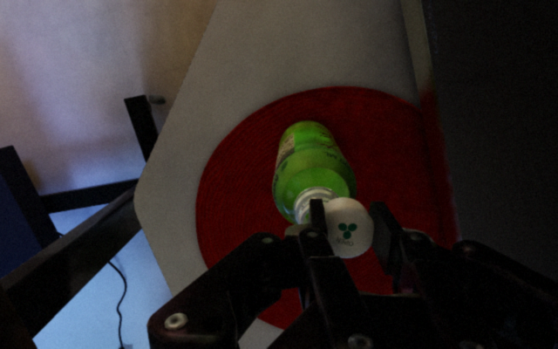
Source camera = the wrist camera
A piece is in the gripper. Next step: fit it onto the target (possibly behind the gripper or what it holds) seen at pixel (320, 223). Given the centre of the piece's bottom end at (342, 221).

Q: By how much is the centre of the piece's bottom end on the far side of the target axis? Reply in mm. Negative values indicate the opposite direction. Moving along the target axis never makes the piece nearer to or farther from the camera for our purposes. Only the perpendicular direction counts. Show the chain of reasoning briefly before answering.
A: Leading end at (342, 221), target at (320, 223)
Gap along the axis ≈ 5.3 mm
Pushed straight on, it lands at (341, 217)
Its miss has a component of 1.7 px towards the camera
Scale that way ≈ 1.49 px/mm
Offset = 1.7 / 1.49 = 1.1 mm
Answer: -1.1

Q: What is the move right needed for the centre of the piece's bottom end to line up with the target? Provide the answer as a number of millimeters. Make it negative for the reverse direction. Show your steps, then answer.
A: Leading end at (342, 221), target at (320, 223)
Gap along the axis ≈ 5.3 mm
Pushed straight on, it lands at (341, 217)
Its miss has a component of 21.7 px right
Scale that way ≈ 1.67 px/mm
Offset = 21.7 / 1.67 = 13.0 mm
Answer: -13.0
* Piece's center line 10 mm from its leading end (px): (345, 228)
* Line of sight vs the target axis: 28°
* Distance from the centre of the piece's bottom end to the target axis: 13.0 mm
